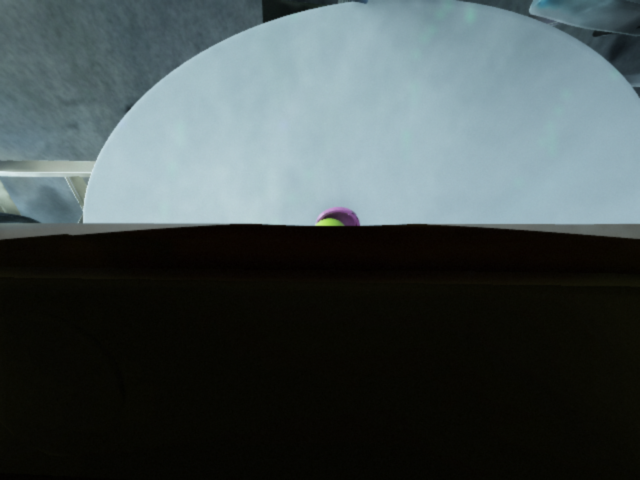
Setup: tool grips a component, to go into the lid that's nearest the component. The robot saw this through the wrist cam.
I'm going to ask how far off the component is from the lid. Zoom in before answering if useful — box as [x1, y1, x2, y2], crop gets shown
[280, 180, 380, 280]
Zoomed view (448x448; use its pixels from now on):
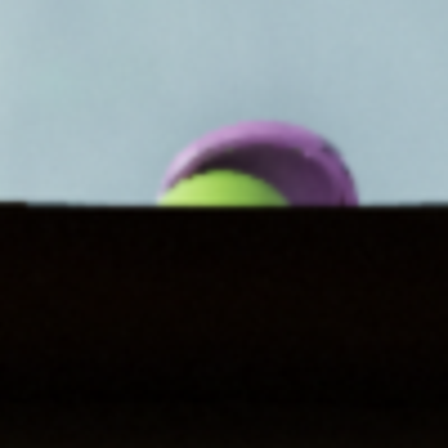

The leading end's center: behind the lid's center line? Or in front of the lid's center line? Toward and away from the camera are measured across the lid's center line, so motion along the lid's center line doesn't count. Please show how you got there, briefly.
Leading end at (221, 234), lid at (257, 215)
Gap along the axis ≈ 3.3 mm
Pushed straight in, it lands at (221, 227)
Its miss has a component of 8.3 px away from the viewer
Scale that way ≈ 3.22 px/mm
Offset = 8.3 / 3.22 = 2.6 mm
Answer: behind

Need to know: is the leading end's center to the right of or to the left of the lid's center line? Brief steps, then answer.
Leading end at (221, 234), lid at (257, 215)
Gap along the axis ≈ 3.3 mm
Pushed straight in, it lands at (221, 227)
Its miss has a component of 37.4 px to the left
Scale that way ≈ 3.93 px/mm
Offset = 37.4 / 3.93 = 9.5 mm
Answer: left

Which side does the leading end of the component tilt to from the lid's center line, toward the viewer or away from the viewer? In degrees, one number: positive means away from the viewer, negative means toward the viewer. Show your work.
If it were straight, the component would be seen about 36° from end-on
It's seen about 26° from end-on
Its tail end leans 36 - 26 = 10° toward the viewer, so its leading end points away from the viewer
Answer: 10

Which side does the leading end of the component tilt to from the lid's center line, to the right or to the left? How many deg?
1° right

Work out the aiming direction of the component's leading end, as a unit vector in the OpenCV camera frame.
[0.04, -0.48, 0.88]

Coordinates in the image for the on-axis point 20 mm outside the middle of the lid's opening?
(264, 262)

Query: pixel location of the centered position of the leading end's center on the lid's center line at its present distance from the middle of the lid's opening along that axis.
(258, 222)
